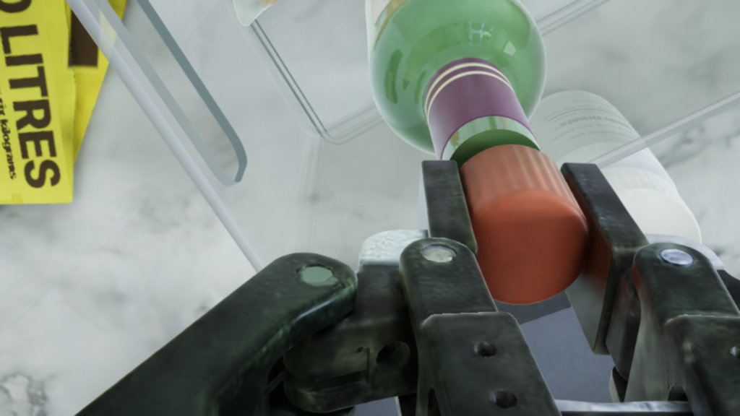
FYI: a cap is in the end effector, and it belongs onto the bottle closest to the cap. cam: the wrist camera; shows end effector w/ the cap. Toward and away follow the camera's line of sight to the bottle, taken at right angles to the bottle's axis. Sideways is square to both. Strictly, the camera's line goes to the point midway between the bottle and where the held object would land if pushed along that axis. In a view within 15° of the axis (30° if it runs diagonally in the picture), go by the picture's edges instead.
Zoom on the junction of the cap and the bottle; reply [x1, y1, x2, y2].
[410, 110, 610, 310]
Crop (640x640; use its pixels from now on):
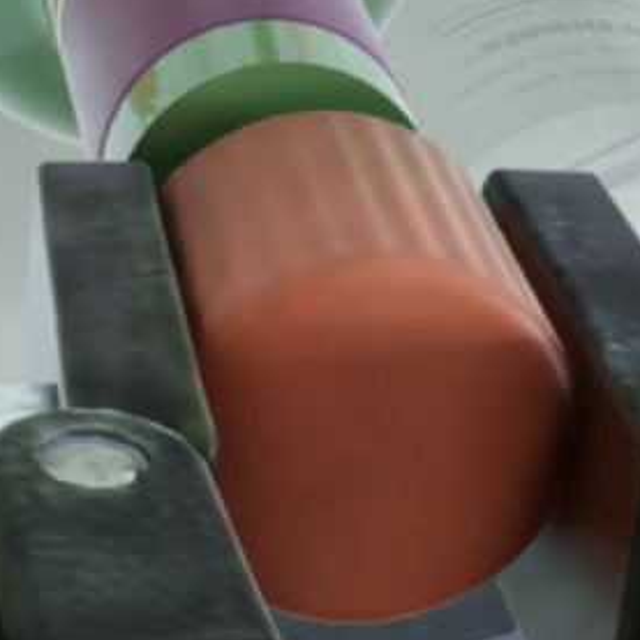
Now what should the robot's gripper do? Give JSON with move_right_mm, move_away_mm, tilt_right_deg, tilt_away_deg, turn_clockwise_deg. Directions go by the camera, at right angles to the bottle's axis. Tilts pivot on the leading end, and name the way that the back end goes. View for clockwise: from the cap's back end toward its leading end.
{"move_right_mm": -0.5, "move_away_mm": -4.2, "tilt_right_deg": 0, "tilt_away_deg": 0, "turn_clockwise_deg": 0}
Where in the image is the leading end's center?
[309, 285]
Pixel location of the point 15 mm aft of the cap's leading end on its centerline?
[349, 397]
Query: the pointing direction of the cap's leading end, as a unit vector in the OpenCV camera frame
[-0.01, -0.44, 0.90]
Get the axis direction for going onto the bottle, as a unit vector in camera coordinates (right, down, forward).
[-0.01, -0.43, 0.90]
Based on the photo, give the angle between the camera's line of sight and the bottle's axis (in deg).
25°
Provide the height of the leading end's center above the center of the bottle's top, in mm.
2.8 mm
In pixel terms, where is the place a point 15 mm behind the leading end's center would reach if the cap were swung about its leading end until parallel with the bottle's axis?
[349, 396]
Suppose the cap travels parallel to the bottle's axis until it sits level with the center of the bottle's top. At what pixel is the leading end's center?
[302, 267]
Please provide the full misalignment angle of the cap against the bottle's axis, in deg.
0°
